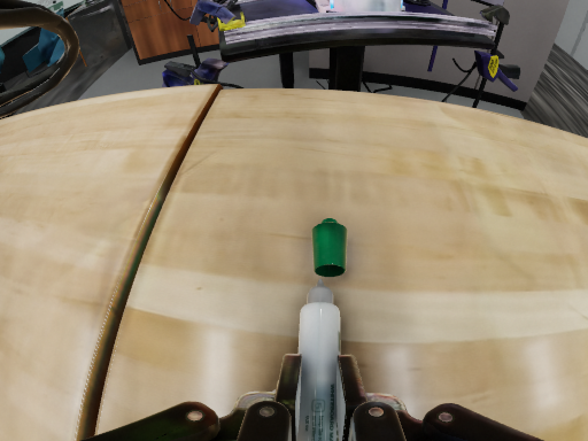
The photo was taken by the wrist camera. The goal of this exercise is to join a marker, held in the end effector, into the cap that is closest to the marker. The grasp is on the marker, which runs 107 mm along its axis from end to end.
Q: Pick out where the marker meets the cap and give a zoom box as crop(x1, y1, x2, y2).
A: crop(240, 200, 400, 360)
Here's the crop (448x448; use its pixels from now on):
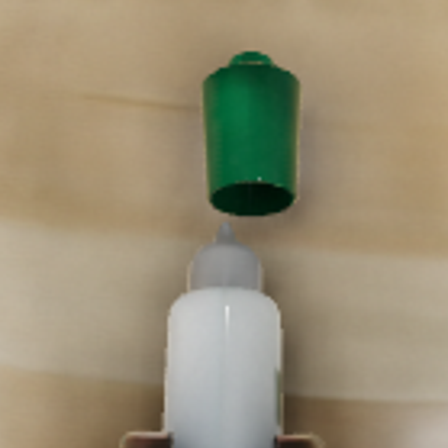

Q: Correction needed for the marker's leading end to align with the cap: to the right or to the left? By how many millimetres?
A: 4 mm right

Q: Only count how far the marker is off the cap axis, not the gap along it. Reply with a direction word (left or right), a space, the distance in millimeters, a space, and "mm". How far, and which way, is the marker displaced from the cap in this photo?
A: left 4 mm

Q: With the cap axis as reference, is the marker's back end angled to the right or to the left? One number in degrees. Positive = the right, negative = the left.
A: 0

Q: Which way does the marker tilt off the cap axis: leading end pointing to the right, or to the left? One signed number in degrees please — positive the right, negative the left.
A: 0

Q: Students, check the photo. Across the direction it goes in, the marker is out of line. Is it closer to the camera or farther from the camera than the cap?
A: Farther

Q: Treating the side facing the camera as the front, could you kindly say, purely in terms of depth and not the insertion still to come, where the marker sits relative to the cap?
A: Behind it
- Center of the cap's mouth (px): (251, 199)
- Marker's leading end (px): (225, 222)
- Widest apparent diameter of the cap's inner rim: 82 px
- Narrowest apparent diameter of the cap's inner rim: 34 px
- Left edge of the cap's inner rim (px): (210, 199)
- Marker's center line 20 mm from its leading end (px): (224, 334)
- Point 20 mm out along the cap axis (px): (251, 314)
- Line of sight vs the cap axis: 65°
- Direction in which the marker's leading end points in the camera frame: [0.05, -0.78, 0.63]
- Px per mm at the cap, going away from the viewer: 2.5
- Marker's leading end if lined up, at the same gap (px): (251, 218)
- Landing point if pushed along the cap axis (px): (226, 204)
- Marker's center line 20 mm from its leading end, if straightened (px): (223, 337)
